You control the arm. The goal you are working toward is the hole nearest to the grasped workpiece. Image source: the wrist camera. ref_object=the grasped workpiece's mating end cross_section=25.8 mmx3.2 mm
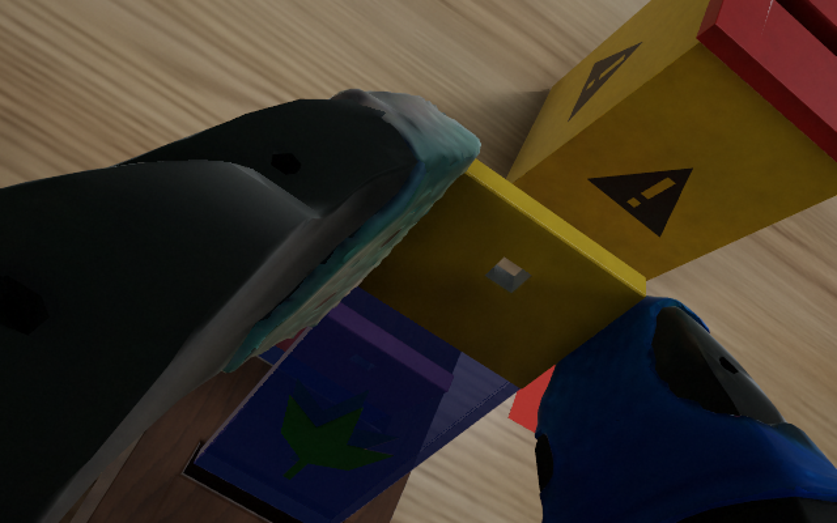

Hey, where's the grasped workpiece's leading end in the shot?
[264, 492]

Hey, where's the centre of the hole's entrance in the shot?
[264, 497]

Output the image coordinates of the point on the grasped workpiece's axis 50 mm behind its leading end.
[425, 344]

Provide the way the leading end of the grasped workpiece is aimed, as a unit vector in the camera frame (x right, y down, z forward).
[-0.54, 0.57, 0.62]

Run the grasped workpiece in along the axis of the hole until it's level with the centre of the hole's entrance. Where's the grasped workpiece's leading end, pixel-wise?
[261, 493]

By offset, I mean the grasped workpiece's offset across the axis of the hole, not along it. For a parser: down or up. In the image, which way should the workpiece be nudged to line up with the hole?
down

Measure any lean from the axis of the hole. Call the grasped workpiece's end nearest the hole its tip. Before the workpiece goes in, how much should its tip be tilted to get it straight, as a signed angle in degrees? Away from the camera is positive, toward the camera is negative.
+12°

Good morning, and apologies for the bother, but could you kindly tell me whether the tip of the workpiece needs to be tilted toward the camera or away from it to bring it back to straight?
Away

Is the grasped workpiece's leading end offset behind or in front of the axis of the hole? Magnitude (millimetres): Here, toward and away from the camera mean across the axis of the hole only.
0 mm

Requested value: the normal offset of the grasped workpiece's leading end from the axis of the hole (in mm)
1 mm
